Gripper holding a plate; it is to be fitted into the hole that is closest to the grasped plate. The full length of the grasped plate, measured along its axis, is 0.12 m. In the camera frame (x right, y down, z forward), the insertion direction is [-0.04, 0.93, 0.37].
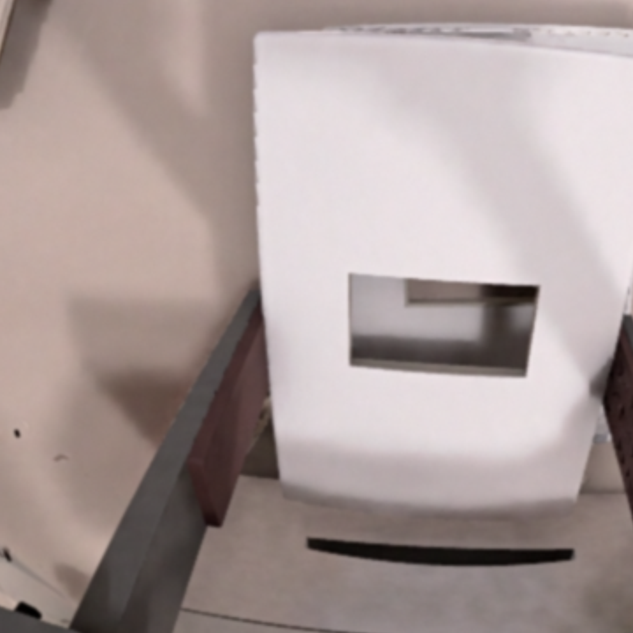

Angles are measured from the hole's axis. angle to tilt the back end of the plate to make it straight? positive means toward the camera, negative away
-3°
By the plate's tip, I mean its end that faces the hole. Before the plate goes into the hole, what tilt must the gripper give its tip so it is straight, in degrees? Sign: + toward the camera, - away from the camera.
+3°
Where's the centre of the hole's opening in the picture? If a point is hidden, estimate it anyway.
(440, 556)
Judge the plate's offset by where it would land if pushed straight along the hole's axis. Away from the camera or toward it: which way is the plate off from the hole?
toward
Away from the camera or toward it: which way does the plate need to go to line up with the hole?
away
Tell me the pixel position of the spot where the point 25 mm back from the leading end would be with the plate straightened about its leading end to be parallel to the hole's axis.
(430, 441)
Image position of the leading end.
(426, 512)
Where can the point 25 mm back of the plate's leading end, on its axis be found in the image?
(432, 444)
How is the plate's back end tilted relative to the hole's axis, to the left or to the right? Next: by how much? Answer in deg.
1 degree right
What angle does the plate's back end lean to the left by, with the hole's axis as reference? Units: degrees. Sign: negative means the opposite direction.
-1
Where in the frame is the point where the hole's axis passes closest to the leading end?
(443, 507)
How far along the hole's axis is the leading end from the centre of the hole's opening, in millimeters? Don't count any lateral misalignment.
20.5 mm
